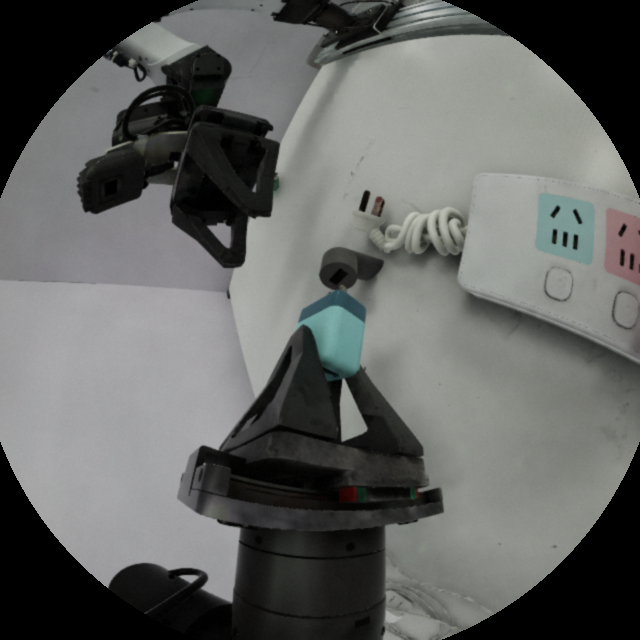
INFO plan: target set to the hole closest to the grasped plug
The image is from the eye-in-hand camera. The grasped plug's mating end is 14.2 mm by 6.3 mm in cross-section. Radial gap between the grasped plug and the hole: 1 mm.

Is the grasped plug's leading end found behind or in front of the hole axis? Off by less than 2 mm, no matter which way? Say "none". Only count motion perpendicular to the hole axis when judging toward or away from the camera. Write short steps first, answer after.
Leading end at (337, 290), hole at (338, 277)
Gap along the axis ≈ 25.0 mm
Pushed straight in, it lands at (339, 267)
Its miss has a component of 9.6 px toward the viewer
Scale that way ≈ 0.99 px/mm
Offset = 9.6 / 0.99 = 9.7 mm
Final answer: In front

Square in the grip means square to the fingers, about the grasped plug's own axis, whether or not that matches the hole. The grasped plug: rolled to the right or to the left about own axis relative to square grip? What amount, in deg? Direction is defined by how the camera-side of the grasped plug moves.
6° right

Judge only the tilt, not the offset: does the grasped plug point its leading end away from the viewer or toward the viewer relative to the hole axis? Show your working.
If it were straight, the grasped plug would be seen about 44° from end-on
It's seen about 51° from end-on
Its tail end leans 51 - 44 = 7° away from the viewer, so its leading end points toward the viewer
Final answer: Toward

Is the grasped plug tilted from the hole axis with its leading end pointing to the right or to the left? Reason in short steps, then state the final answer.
Leading end at (337, 290)
50 mm back along its center line: (322, 356)
If it were straight, that would be at (330, 353)
The difference has a component of 7.5 px to the left
At about 1.77 px/mm, that's 7.5 / 1.77 = 4.2 mm
Its tail end leans asin(4.2 / 50) = 5° that way, so its leading end points to the right
Final answer: Right

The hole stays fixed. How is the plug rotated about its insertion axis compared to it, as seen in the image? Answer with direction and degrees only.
clockwise 9 degrees

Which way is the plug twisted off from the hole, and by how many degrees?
Clockwise, 9°

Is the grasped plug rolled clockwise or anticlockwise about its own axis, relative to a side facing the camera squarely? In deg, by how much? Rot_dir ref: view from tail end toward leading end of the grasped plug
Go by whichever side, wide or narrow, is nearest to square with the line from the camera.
35° clockwise

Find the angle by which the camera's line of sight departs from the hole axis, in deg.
41

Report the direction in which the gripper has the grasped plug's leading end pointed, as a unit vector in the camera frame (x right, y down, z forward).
[0.20, -0.83, 0.52]

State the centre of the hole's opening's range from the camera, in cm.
18.7 cm
